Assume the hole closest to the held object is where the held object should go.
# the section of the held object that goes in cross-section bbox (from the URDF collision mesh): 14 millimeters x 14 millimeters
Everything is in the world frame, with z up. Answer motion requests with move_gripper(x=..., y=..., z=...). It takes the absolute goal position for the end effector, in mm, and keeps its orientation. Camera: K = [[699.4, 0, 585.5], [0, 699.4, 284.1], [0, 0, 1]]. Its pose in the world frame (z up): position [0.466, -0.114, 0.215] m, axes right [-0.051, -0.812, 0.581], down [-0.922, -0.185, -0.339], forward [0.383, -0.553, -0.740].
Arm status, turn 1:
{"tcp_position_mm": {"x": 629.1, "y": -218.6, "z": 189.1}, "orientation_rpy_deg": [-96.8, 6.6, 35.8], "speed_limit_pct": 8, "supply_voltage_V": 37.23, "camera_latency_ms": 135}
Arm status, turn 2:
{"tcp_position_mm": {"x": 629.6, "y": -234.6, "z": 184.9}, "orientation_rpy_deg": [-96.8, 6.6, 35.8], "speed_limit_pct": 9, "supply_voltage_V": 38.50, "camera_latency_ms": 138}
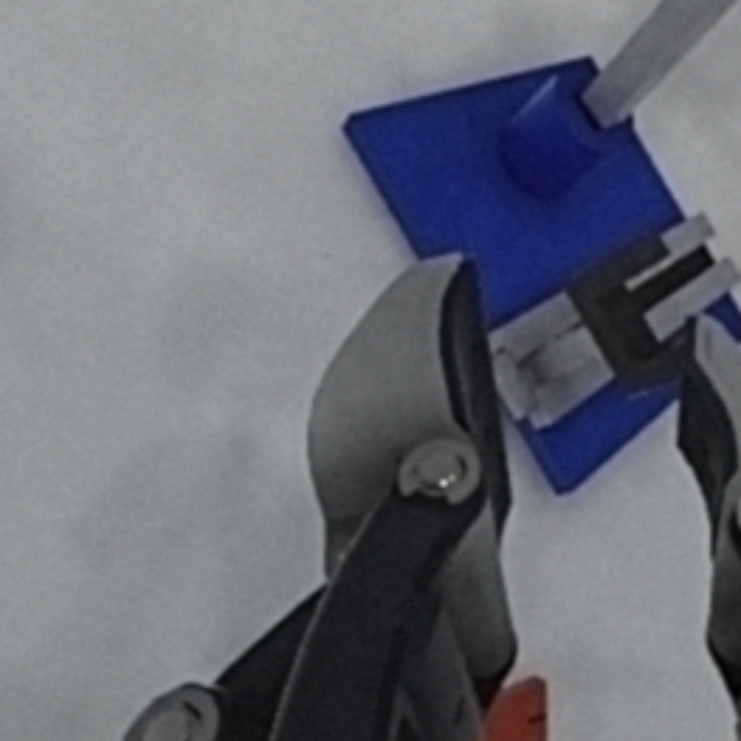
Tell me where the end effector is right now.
{"x": 629.6, "y": -234.6, "z": 184.9}
